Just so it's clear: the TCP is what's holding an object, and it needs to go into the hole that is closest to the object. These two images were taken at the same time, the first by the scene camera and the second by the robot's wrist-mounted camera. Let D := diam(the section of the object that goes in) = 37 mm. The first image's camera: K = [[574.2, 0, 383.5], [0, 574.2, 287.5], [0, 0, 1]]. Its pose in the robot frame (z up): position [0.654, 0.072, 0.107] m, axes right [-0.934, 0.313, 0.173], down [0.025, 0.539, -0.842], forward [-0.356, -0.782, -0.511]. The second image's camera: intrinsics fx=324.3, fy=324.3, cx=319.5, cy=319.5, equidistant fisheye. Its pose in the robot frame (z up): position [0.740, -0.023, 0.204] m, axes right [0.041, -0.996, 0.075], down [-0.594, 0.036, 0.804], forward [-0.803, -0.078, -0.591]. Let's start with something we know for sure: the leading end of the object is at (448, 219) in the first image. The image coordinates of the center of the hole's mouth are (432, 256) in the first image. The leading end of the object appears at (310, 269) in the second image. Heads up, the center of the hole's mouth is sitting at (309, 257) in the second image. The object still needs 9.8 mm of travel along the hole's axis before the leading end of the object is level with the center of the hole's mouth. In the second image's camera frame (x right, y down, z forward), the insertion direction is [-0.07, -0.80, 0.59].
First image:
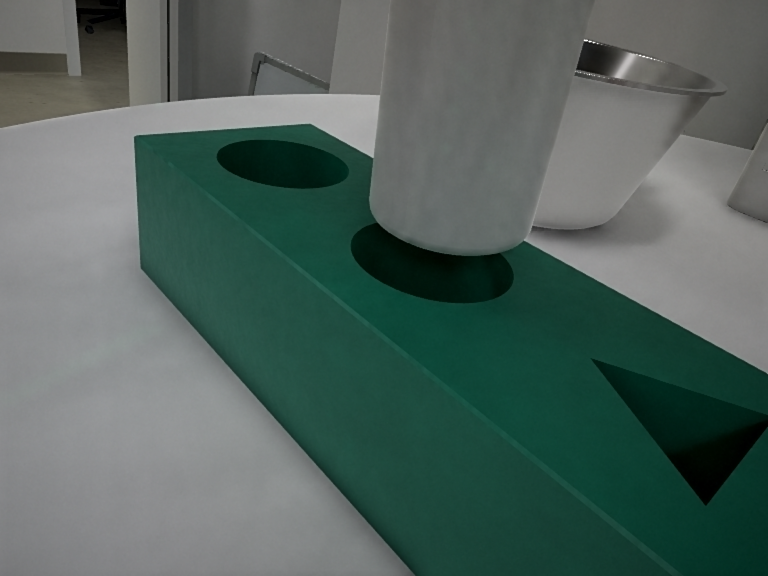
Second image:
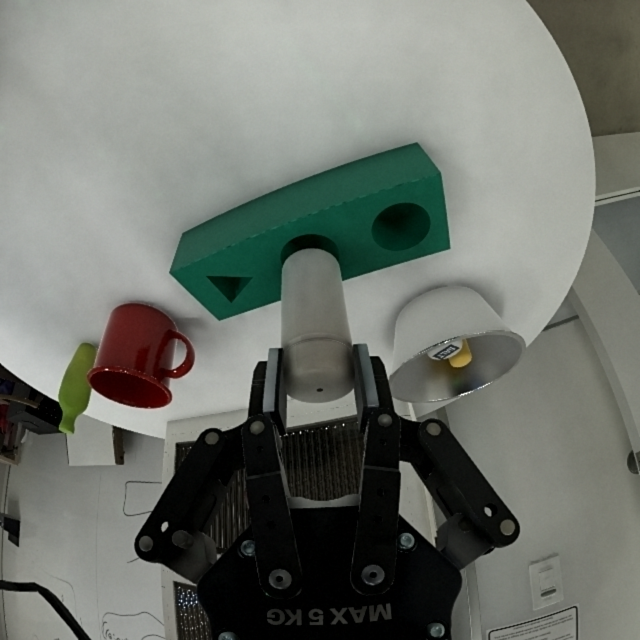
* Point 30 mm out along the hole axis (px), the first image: (463, 132)
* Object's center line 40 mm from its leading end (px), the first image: (484, 32)
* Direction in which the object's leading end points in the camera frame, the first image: [-0.11, 0.83, 0.54]
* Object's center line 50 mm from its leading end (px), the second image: (315, 330)
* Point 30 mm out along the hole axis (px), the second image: (312, 291)
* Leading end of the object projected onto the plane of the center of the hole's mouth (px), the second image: (309, 259)
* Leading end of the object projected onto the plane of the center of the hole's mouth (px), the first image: (438, 256)
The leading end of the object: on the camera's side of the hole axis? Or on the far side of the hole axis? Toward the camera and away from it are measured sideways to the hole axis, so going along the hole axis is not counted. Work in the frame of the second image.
Far side
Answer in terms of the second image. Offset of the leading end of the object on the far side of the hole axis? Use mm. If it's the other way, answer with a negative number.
2
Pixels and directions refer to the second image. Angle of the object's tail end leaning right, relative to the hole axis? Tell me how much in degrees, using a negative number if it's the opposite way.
0
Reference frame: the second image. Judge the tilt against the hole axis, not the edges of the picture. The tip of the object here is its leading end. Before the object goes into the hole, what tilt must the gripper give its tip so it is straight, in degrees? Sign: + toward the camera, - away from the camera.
+4°
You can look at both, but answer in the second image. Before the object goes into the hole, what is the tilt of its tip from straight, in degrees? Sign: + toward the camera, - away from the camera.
-4°
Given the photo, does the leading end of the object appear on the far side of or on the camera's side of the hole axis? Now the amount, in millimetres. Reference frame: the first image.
Far side, 1 mm
